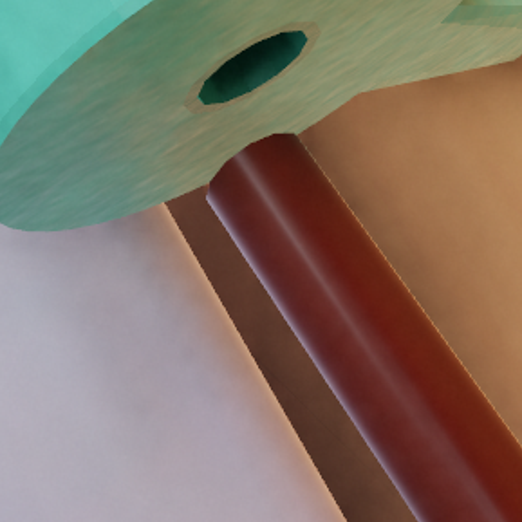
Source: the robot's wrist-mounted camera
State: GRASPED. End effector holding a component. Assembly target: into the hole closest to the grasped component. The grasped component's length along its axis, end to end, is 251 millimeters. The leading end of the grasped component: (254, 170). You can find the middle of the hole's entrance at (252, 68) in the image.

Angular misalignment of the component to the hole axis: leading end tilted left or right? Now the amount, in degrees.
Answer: 3° left

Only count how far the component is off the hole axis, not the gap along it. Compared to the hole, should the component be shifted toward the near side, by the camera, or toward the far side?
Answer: Toward the near side, 1.6 mm.

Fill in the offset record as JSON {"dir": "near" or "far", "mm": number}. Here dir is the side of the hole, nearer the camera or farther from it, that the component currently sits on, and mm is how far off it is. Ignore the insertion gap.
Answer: {"dir": "far", "mm": 1.6}

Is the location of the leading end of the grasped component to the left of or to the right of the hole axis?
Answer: left

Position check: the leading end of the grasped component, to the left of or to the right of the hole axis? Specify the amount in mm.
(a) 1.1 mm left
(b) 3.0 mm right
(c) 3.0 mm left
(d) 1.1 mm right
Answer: c

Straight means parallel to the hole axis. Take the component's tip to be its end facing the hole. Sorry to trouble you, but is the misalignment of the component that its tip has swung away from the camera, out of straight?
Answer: Yes

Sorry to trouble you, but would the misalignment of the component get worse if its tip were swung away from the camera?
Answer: Yes
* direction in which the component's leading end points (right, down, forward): [-0.49, -0.70, 0.52]
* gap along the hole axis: 4.8 mm
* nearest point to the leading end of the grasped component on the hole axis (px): (295, 136)
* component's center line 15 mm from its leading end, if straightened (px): (390, 396)
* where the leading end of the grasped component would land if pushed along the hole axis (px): (213, 102)
